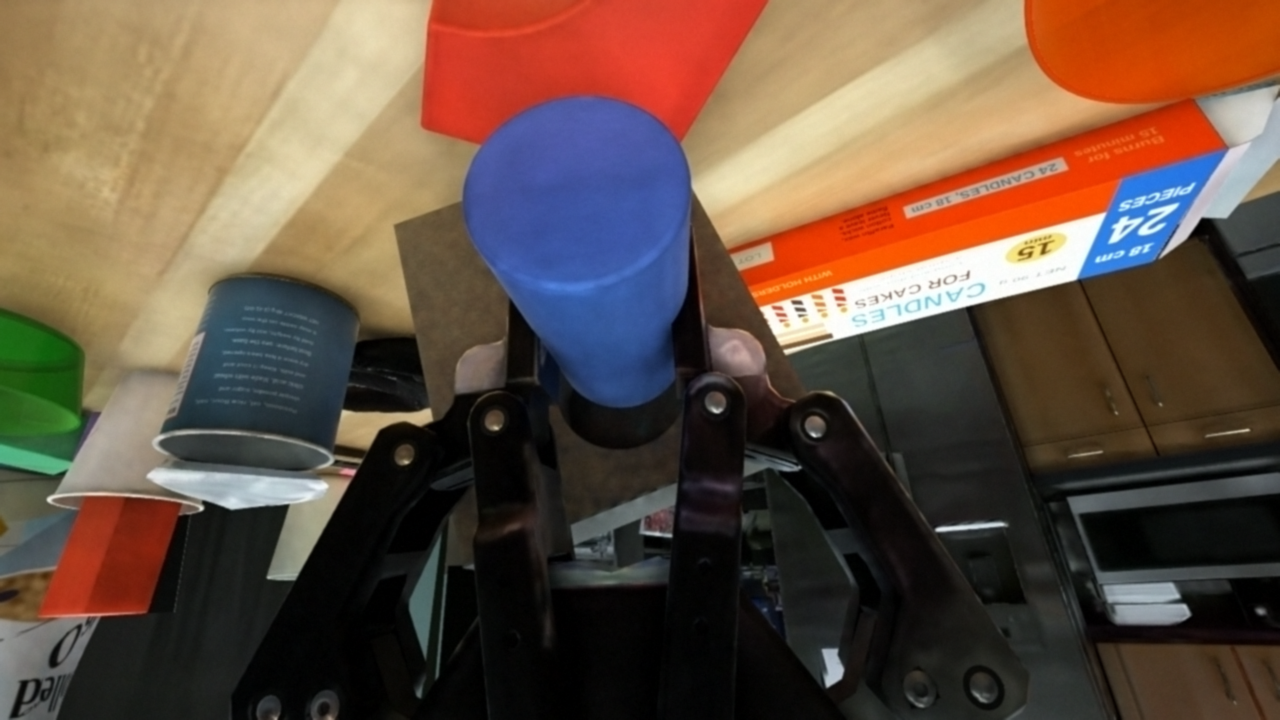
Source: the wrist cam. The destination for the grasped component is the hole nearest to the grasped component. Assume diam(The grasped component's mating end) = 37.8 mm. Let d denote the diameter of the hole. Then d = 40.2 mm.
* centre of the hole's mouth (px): (621, 384)
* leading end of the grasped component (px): (622, 346)
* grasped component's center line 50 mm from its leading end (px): (598, 264)
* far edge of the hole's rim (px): (604, 329)
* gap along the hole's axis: 0.76 cm
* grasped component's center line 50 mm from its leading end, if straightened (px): (591, 242)
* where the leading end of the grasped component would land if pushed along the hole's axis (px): (625, 357)
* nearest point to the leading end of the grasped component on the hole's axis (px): (617, 374)
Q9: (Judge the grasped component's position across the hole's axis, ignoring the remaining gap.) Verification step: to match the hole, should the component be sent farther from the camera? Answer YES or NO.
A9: NO
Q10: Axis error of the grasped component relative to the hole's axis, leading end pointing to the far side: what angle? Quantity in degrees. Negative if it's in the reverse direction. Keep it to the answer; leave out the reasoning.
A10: 7
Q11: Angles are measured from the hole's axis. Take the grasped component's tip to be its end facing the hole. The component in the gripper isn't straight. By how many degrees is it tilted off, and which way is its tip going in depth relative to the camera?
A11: 7°, tip away from the camera
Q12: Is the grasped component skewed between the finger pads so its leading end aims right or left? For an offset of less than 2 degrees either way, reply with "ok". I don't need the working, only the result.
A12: ok
